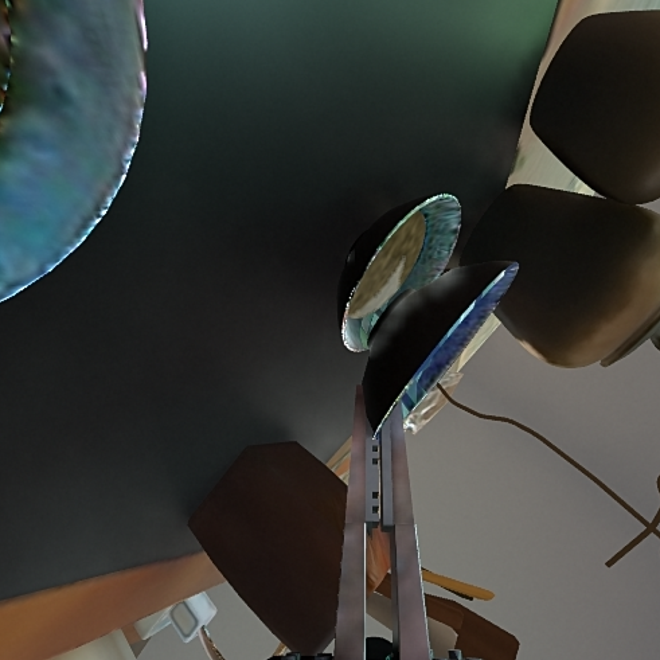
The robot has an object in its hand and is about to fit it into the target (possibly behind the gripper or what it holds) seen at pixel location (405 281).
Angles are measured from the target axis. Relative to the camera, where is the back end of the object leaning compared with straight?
Away from the camera

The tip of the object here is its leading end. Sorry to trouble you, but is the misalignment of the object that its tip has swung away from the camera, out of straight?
No

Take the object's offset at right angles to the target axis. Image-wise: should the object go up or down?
Up

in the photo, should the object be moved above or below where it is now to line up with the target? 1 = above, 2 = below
1

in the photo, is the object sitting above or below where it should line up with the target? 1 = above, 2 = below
2

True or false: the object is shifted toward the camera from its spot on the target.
True

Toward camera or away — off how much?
30.7 mm toward the camera.
